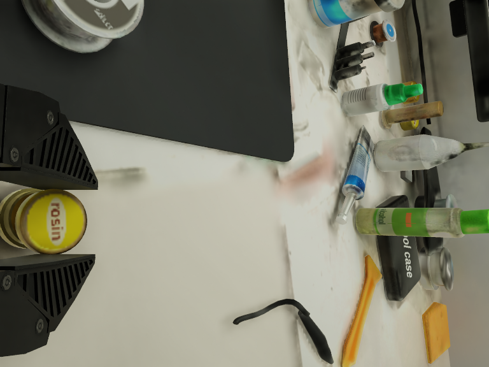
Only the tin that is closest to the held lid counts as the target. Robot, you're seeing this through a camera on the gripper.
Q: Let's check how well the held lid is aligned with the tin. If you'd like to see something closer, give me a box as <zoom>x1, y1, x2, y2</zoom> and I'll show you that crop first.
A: <zoom>0, 150, 130, 280</zoom>
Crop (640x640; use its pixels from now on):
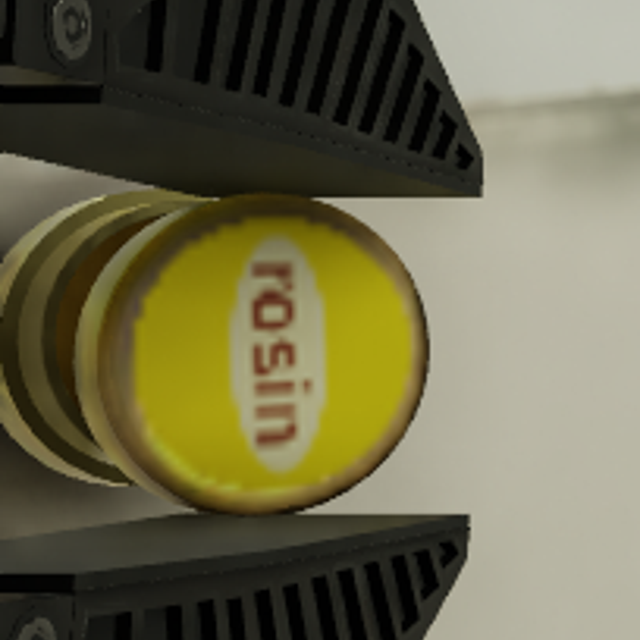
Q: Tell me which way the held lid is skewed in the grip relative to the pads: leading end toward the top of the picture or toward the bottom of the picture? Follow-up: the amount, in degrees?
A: 0 degrees
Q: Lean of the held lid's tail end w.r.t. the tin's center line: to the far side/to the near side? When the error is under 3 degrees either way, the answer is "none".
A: near side
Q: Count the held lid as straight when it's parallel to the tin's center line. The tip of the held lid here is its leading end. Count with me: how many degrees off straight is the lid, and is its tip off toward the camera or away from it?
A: 4 degrees, away from the camera.
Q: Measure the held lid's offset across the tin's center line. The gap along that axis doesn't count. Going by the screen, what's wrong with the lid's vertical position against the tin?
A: It's low
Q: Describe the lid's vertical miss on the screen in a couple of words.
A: Too far down
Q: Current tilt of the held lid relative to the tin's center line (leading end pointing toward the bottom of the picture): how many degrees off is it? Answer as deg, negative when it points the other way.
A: 0
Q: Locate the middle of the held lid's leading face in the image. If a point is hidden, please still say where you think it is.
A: (245, 354)
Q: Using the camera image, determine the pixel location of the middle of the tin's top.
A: (187, 335)
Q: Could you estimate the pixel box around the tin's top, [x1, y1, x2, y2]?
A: [40, 199, 321, 471]
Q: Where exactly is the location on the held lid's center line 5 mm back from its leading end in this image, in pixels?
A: (264, 353)
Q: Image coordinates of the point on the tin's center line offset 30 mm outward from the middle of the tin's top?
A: (324, 325)
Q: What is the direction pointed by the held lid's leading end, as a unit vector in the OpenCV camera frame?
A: [-0.68, 0.07, 0.73]
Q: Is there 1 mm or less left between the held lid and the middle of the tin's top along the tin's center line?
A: no
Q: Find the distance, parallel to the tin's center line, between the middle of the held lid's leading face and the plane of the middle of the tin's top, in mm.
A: 13.0 mm
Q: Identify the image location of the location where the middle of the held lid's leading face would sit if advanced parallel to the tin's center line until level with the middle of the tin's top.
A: (190, 357)
